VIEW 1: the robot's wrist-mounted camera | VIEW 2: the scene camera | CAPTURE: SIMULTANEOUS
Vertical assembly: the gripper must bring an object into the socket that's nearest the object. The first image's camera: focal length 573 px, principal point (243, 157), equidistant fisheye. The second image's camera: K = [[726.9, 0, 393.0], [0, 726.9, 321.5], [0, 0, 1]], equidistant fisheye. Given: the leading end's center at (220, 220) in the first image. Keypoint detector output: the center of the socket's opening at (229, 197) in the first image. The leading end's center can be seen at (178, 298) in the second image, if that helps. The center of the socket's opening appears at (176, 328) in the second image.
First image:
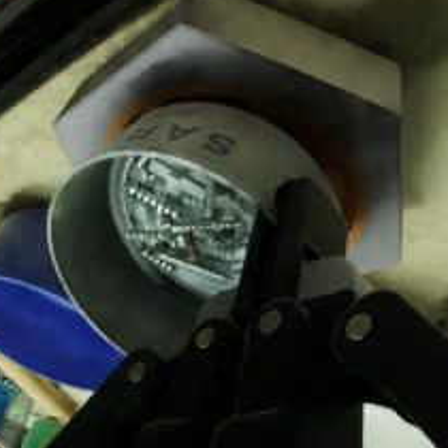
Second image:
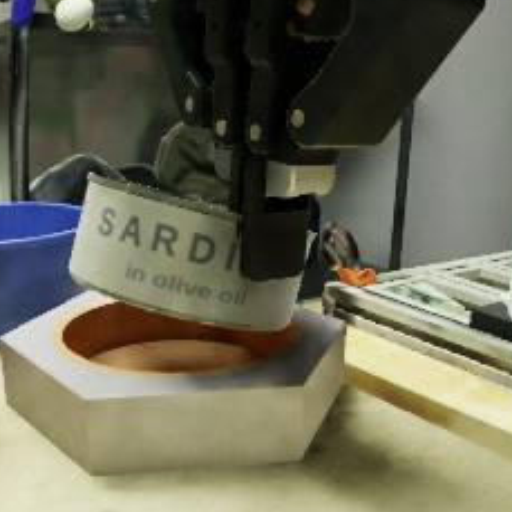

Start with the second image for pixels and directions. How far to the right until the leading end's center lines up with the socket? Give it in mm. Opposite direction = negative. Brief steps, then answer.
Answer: Leading end at (178, 298), socket at (176, 328)
Gap along the axis ≈ 11.0 mm
Pushed straight in, it lands at (178, 327)
Its miss has a component of 2.4 px to the right
Scale that way ≈ 2.75 px/mm
Offset = 2.4 / 2.75 = 0.9 mm
Final answer: -0.9

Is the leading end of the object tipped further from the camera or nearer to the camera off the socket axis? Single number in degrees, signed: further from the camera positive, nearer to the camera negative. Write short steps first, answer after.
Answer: If it were straight, the object would be seen about 73° from end-on
It's seen about 81° from end-on
Its rear end leans 81 - 73 = 8° further from the camera, so its leading end points nearer to the camera
Final answer: -8

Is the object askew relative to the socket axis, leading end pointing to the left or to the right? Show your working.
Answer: Leading end at (178, 298)
30 mm back along its center line: (199, 216)
If it were straight, that would be at (179, 214)
The difference has a component of 21.0 px to the right
At about 2.85 px/mm, that's 21.0 / 2.85 = 7.4 mm
Its rear end leans asin(7.4 / 30) = 14° that way, so its leading end points to the left
Final answer: left

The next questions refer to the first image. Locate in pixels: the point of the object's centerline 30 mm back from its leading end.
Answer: (179, 276)

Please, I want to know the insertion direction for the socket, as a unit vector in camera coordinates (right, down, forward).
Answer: [0.21, -0.66, 0.72]

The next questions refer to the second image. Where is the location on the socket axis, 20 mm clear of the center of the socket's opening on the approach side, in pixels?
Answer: (176, 274)

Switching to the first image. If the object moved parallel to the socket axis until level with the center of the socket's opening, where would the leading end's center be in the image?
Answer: (228, 195)
